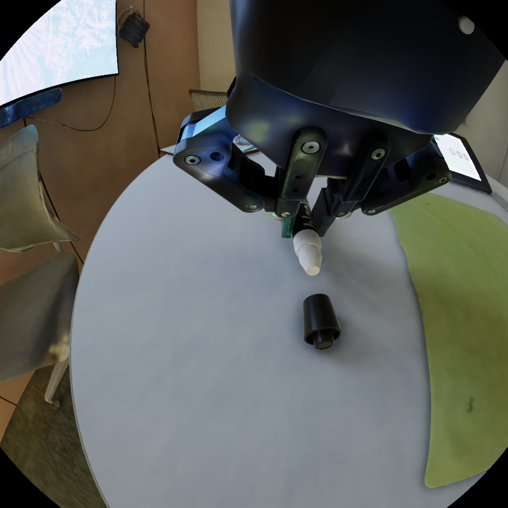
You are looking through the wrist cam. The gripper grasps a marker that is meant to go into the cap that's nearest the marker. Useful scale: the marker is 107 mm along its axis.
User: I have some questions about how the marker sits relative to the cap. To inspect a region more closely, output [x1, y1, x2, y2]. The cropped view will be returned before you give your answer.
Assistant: [240, 230, 380, 370]
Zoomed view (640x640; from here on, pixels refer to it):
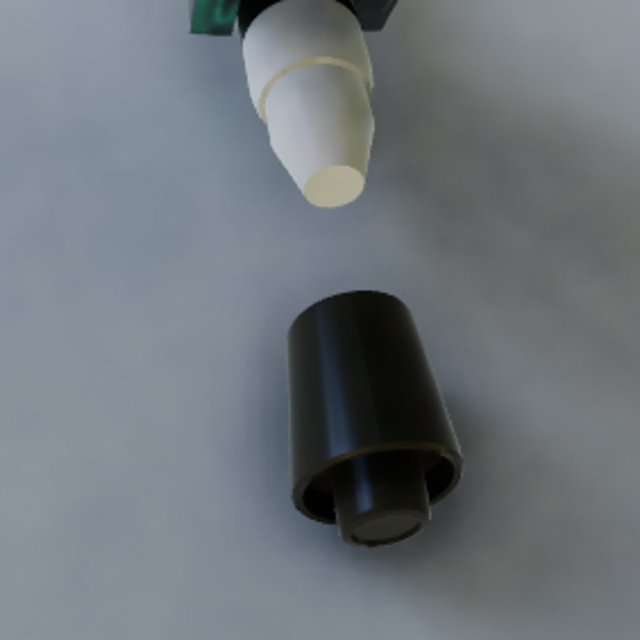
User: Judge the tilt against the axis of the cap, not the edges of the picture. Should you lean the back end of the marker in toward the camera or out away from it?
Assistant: away
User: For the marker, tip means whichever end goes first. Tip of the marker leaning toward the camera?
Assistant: No
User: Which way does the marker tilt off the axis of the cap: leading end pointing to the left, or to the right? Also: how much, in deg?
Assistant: Left, 1°
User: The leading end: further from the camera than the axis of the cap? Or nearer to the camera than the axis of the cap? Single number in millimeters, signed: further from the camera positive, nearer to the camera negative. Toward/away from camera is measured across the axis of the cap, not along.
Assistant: -9.1
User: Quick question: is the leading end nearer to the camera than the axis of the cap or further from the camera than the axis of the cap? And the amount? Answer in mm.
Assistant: Nearer, 9.1 mm
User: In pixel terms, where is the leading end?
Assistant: [333, 187]
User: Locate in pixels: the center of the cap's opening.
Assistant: [349, 329]
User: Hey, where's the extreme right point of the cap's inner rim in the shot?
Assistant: [406, 316]
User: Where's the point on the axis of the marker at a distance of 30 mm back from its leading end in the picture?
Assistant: [301, 37]
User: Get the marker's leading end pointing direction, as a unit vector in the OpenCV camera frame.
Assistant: [-0.03, 0.69, -0.73]
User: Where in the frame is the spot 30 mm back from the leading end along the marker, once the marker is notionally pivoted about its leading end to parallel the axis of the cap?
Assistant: [298, 44]
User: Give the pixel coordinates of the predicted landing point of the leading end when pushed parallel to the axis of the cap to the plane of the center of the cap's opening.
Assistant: [356, 283]
